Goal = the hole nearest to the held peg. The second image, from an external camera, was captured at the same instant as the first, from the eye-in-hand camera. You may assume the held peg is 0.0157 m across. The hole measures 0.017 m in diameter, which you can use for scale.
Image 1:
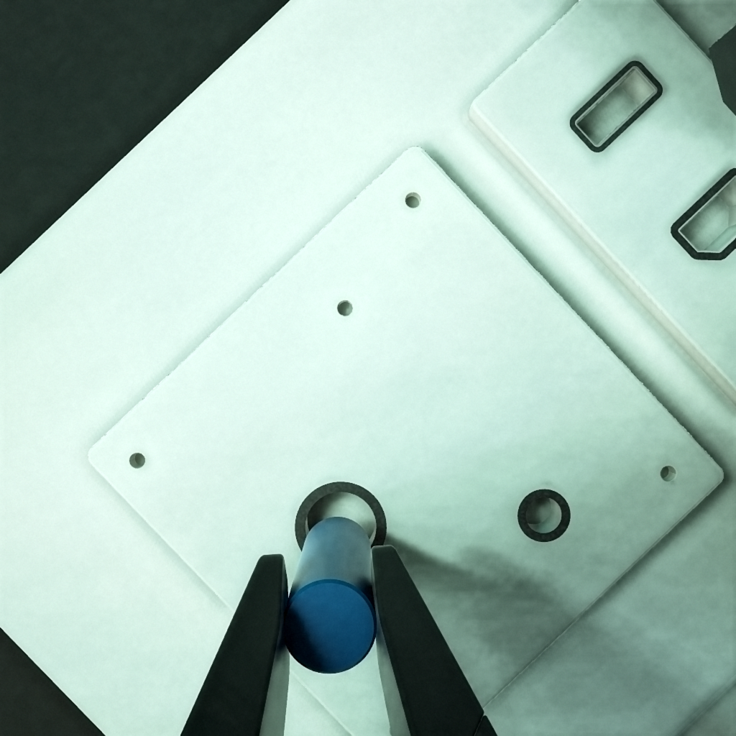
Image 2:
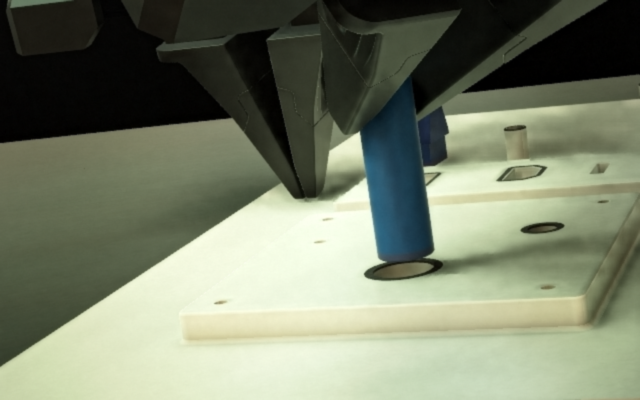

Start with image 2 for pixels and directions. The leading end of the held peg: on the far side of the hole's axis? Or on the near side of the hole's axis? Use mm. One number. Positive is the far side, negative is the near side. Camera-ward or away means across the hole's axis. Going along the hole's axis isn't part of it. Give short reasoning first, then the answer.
Image 2: leading end at (406, 254), hole at (403, 269)
Image 1: leading end at (337, 549), hole at (340, 527)
Let g be the gap along the axis, d the offset away from image 2's camera, and s the offset to the right in image 2
s ≈ 1.4 mm
In image 2 it looks 3.7 mm out along the axis: 0.97 g + 0.25 d = 3.7
In image 1 it looks 5.2 mm out along the axis: 0.23 g - 0.89 d + 0.38 s = 5.2
Solving: g = 4.8 mm, d = -4.0 mm
So: -4.0
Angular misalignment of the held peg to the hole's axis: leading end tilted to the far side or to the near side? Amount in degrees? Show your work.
If it were straight, the held peg would be seen about 76° from end-on
It's seen about 76° from end-on
Its tail end leans 76 - 76 = 0°
So: 0°
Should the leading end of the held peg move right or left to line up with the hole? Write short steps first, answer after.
Leading end at (406, 254), hole at (403, 269)
Gap along the axis ≈ 4.9 mm
Pushed straight in, it lands at (408, 271)
Its miss has a component of 4.9 px right
Scale that way ≈ 3.63 px/mm
Offset = 4.9 / 3.63 = 1.3 mm
So: left
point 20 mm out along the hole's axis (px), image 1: (338, 550)
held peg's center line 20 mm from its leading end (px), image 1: (334, 575)
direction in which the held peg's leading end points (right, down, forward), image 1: [-0.02, -0.01, 1.00]
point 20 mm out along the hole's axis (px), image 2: (393, 199)
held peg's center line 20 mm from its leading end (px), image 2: (396, 183)
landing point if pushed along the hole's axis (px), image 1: (337, 544)
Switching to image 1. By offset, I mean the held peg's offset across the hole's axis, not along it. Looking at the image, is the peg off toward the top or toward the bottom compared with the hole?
It's off toward the bottom of the image.
